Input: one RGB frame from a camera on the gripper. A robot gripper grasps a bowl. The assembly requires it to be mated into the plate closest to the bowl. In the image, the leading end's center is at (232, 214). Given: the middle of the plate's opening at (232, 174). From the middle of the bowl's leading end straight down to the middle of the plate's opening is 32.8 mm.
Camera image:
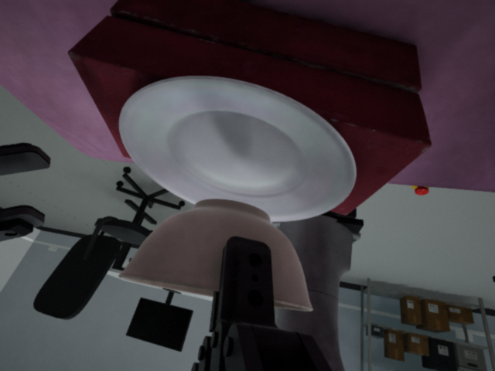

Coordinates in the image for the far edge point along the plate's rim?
(223, 212)

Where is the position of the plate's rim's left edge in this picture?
(127, 143)

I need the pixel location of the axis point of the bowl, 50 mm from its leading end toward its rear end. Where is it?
(218, 287)

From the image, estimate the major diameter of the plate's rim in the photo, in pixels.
227 px

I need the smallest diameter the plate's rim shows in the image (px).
122 px

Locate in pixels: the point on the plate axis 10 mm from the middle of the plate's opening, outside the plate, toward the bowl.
(229, 184)

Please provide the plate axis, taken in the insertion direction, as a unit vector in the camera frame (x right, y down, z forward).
[0.22, -0.85, 0.48]

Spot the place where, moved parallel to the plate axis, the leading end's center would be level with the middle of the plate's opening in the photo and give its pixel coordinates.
(242, 177)

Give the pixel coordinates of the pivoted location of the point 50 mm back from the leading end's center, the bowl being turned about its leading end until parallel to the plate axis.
(212, 285)

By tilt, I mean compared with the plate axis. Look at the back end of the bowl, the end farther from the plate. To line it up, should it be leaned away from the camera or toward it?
Toward it

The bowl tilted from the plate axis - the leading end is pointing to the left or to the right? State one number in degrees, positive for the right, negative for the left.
-4

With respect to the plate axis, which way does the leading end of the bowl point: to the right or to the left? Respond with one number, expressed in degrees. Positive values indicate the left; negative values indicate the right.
+4
